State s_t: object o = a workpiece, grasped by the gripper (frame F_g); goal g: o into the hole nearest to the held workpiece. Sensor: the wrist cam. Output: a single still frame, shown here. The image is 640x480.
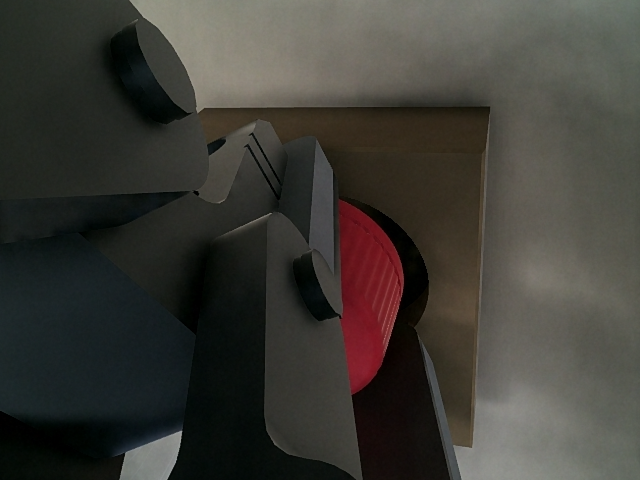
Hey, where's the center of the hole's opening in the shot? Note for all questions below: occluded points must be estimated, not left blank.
(331, 279)

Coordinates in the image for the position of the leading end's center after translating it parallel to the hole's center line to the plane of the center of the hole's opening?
(319, 254)

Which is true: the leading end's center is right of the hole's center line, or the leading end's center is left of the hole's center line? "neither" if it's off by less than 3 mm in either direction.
left

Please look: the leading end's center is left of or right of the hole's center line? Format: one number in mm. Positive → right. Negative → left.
-4

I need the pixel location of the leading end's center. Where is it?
(311, 269)

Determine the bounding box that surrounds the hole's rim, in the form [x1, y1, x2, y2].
[241, 193, 428, 352]

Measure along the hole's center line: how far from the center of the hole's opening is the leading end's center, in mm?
5 mm

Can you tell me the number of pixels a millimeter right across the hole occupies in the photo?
6.0

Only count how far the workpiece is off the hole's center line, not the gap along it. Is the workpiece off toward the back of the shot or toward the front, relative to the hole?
Toward the front

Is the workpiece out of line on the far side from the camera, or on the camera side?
On the camera side, 4 mm.

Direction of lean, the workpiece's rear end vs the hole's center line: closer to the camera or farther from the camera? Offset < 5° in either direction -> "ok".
ok

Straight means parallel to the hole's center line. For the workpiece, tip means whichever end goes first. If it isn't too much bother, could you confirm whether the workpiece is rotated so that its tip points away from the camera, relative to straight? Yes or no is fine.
No

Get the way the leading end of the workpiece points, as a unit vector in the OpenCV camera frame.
[0.26, -0.57, 0.78]

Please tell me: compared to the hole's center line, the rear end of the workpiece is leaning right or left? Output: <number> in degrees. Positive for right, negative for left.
+1

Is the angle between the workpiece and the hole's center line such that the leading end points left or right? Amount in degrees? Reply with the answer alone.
1° left
